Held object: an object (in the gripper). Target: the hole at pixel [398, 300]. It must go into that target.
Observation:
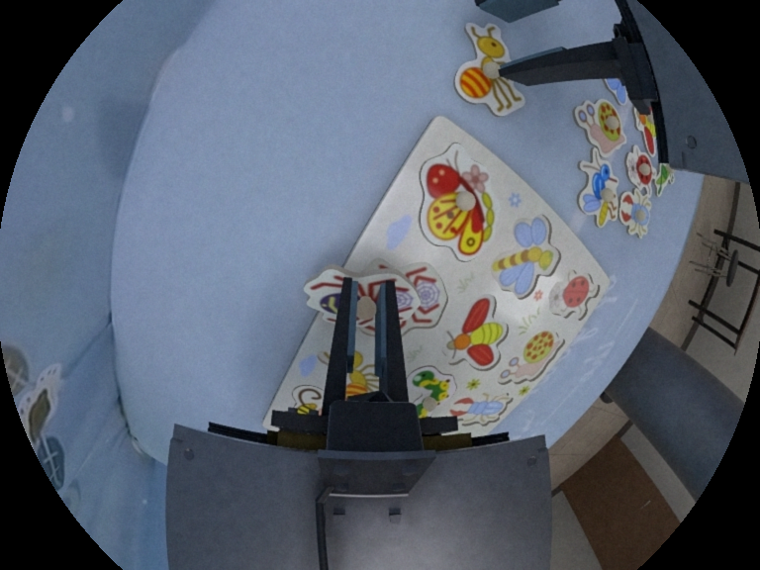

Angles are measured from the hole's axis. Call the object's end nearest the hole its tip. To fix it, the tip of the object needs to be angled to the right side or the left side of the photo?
It needs to be angled to the left side.
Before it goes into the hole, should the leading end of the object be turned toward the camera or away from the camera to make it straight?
away
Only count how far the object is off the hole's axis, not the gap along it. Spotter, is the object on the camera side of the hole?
Yes
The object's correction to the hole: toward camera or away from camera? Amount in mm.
Away from camera, 15.2 mm.
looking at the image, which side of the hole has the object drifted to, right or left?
left
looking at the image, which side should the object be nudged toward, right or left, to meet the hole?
right
